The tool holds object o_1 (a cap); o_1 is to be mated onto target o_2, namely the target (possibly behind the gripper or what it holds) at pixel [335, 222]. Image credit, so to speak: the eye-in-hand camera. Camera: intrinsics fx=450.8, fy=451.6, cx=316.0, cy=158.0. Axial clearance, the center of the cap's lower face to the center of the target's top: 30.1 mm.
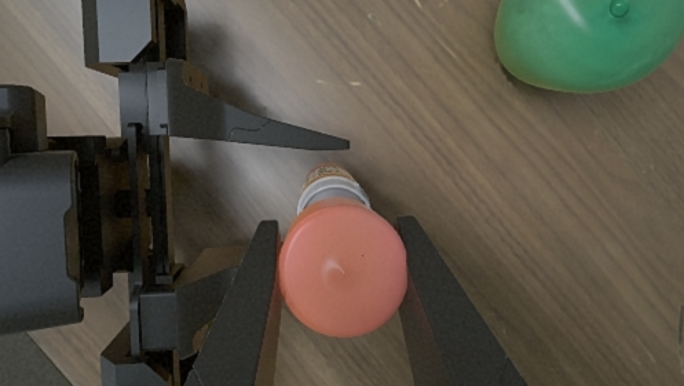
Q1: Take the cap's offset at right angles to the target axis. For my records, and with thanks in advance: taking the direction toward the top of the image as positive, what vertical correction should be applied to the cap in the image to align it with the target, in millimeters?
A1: +1.5 mm

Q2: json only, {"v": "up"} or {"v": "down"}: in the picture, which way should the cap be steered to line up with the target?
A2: {"v": "up"}

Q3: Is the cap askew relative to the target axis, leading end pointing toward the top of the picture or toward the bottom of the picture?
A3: down

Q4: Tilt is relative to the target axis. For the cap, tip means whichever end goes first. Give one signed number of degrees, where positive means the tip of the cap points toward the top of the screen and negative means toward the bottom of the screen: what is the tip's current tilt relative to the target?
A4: -5

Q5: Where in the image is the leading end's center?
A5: [337, 250]

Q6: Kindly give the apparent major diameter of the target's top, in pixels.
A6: 77 px

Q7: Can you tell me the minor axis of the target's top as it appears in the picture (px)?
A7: 74 px

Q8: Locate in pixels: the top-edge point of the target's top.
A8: [335, 184]

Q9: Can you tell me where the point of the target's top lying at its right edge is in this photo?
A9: [374, 222]

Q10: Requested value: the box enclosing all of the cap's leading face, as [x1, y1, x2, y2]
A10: [284, 197, 390, 304]

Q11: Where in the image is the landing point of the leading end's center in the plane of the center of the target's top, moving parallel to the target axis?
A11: [333, 226]
